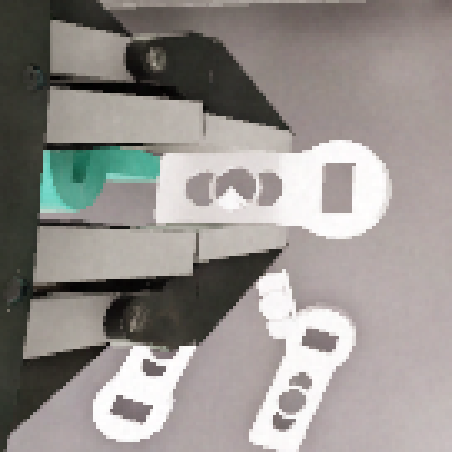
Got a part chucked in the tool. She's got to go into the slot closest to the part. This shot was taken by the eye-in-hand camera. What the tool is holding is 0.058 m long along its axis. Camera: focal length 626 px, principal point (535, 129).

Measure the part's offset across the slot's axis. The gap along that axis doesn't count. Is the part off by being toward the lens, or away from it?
Toward the lens, 2.8 mm.
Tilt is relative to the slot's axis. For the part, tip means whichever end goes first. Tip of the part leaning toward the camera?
No
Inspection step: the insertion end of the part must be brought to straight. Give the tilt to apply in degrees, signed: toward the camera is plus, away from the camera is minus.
13°
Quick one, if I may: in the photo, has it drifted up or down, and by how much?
Down, 11.1 mm
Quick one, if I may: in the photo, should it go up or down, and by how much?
Up, 11.1 mm
